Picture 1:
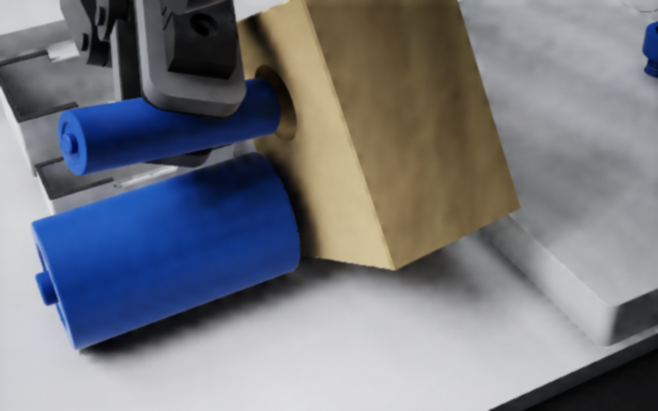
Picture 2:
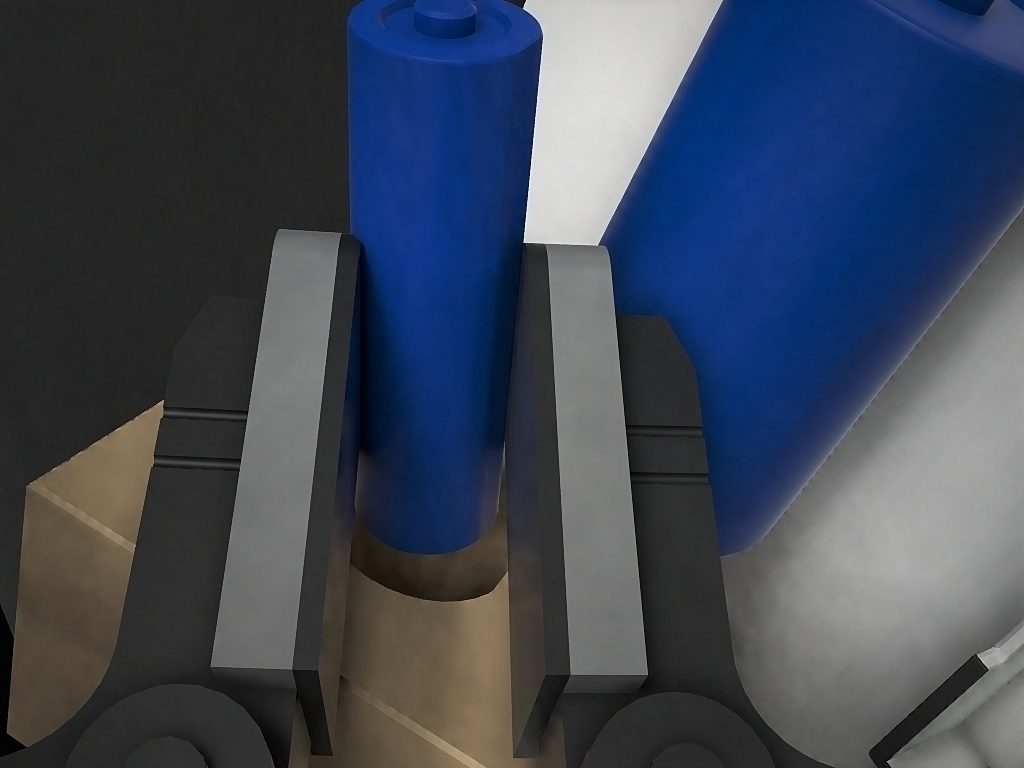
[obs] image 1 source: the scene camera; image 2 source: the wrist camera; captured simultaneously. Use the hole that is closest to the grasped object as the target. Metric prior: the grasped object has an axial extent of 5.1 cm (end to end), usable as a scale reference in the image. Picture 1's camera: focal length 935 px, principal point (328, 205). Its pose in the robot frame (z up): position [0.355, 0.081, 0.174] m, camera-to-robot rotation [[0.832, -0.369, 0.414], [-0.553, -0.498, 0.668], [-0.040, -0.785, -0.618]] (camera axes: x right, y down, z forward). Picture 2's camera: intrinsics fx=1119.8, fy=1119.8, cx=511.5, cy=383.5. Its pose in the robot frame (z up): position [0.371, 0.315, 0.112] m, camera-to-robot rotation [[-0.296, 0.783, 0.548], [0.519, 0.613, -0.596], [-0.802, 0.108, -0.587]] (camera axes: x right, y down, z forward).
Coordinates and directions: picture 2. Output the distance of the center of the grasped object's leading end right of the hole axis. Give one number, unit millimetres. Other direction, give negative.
-0.4
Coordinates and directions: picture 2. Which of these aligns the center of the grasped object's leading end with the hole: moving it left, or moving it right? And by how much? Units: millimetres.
Right, 0.4 mm
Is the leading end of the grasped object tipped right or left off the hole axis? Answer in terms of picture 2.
Right
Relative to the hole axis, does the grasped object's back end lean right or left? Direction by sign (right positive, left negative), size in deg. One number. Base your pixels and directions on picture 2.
-12
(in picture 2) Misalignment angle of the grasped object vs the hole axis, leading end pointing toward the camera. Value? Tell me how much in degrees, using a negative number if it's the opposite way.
-6
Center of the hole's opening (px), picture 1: (275, 103)
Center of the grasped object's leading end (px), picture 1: (265, 106)
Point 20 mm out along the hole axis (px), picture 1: (201, 131)
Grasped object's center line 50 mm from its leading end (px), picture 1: (70, 143)
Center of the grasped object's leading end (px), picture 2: (426, 507)
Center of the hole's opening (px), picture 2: (423, 527)
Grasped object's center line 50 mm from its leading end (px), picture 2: (445, 16)
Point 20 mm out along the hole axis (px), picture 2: (478, 372)
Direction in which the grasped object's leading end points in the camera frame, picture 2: [-0.07, 0.78, 0.62]
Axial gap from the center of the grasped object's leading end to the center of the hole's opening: 2.8 mm
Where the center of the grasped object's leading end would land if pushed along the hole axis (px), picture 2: (419, 527)
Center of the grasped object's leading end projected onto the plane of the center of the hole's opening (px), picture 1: (275, 102)
